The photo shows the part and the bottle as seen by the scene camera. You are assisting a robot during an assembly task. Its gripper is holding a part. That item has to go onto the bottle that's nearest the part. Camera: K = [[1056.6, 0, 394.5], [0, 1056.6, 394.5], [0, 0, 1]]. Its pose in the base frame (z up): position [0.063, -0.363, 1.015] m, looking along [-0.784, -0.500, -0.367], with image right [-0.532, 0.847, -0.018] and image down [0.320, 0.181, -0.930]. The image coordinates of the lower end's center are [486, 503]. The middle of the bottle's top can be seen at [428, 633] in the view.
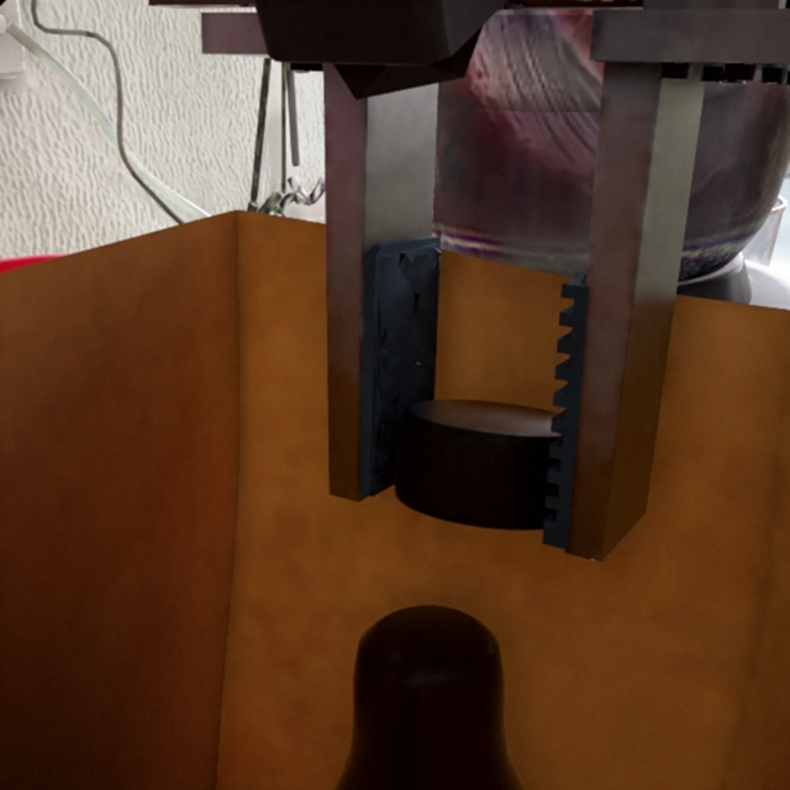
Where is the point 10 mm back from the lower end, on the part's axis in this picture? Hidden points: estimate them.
[493, 445]

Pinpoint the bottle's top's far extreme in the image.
[429, 599]

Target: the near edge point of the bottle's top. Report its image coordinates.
[426, 669]

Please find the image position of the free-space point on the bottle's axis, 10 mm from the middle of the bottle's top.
[427, 584]

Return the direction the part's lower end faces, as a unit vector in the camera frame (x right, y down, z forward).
[-0.09, 0.98, 0.17]

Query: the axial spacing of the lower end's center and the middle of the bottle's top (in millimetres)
25

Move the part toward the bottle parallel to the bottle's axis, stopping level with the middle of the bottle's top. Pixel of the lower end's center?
[484, 630]

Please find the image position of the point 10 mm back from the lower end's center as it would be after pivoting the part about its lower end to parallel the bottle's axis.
[487, 448]

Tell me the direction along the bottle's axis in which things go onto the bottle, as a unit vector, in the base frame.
[0.00, 0.00, -1.00]

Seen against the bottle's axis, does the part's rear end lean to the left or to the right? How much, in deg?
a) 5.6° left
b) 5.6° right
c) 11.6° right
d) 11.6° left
b

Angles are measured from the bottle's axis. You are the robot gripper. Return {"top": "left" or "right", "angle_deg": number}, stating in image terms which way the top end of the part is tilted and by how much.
{"top": "right", "angle_deg": 5.6}

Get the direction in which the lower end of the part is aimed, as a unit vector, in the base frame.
[0.23, 0.02, -0.97]

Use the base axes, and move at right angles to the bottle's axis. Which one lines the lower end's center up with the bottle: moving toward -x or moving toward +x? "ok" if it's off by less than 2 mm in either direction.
+x

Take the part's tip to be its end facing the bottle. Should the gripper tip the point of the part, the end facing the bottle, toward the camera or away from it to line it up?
Away from it

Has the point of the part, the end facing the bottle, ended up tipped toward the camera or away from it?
Toward the camera

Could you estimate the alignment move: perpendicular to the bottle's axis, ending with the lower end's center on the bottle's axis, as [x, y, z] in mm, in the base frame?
[5.8, -8.2, 0.0]

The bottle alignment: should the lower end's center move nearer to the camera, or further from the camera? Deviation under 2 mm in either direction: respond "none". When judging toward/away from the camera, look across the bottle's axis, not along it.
none
